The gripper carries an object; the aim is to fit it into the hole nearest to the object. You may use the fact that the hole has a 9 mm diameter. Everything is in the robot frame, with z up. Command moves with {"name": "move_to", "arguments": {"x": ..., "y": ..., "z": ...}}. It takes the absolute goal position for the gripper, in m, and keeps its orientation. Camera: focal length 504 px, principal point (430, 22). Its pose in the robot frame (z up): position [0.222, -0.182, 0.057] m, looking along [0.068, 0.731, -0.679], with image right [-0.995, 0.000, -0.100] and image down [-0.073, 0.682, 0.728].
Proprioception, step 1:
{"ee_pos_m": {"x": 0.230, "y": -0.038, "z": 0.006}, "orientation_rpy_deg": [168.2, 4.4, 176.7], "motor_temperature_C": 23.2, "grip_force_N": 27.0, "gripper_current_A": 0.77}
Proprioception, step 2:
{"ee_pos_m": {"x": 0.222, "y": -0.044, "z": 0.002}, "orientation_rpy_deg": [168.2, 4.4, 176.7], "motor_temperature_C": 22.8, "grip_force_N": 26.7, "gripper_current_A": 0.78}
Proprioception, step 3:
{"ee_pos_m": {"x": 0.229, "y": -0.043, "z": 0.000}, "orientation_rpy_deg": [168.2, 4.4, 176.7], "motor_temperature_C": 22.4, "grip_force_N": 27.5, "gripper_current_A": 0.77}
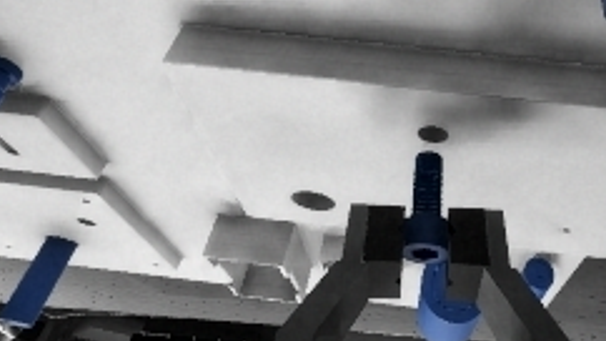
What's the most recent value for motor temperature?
22.4 C
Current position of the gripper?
{"x": 0.229, "y": -0.043, "z": 0.000}
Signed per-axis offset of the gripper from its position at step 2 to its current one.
{"x": 0.007, "y": 0.001, "z": -0.002}
